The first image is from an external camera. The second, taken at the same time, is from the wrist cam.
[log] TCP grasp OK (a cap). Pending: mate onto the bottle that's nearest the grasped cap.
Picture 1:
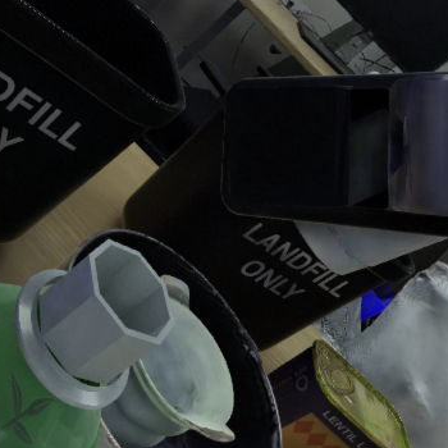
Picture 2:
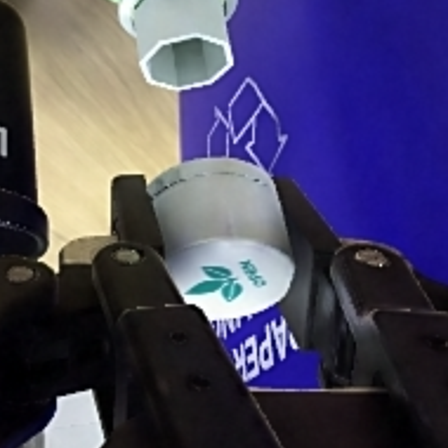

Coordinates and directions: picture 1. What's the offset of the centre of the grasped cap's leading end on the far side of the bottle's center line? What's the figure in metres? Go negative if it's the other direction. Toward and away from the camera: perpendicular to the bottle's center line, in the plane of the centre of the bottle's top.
0.0005
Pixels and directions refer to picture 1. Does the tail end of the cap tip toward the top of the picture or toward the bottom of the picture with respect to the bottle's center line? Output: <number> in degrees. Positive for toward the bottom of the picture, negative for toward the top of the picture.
13
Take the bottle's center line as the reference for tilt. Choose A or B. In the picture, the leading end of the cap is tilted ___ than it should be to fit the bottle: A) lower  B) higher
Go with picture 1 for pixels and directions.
B
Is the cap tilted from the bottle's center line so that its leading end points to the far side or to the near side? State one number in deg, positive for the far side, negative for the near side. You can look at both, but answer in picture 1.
1
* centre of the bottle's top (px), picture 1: [132, 289]
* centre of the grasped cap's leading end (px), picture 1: [306, 194]
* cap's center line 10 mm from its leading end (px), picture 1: [358, 172]
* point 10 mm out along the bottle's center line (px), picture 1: [165, 263]
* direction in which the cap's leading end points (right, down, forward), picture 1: [-0.77, 0.45, 0.45]
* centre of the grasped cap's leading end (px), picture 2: [206, 201]
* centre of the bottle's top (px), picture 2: [186, 63]
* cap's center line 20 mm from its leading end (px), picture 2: [220, 280]
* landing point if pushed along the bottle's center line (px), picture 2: [183, 50]
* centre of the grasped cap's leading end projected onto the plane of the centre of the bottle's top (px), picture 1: [150, 312]
